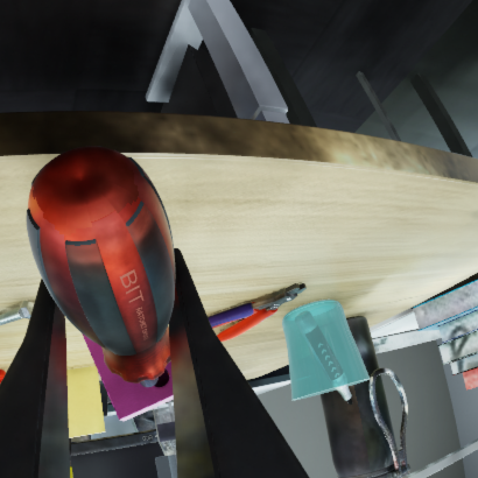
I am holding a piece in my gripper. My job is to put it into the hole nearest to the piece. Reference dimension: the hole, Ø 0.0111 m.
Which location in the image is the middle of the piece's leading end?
(148, 377)

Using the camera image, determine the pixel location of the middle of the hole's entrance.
(158, 376)

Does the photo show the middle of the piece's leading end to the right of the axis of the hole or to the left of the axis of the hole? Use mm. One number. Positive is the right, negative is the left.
-4.8

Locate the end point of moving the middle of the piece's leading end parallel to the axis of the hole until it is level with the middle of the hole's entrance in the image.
(150, 381)

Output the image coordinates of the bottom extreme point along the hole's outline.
(159, 387)

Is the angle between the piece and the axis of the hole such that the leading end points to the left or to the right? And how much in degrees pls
0.2° right

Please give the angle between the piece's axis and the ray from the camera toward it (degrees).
13.5

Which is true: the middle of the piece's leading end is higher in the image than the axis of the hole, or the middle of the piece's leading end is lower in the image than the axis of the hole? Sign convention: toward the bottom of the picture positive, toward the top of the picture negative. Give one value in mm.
2.1

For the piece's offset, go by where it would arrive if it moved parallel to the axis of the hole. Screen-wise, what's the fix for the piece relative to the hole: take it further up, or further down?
Take it further up on the screen.

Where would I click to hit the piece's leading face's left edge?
(138, 377)

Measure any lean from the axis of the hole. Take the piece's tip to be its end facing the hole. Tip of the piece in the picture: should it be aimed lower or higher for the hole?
higher

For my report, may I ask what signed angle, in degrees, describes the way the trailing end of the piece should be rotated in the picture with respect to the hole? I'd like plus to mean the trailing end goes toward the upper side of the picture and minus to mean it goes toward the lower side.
-5.3°
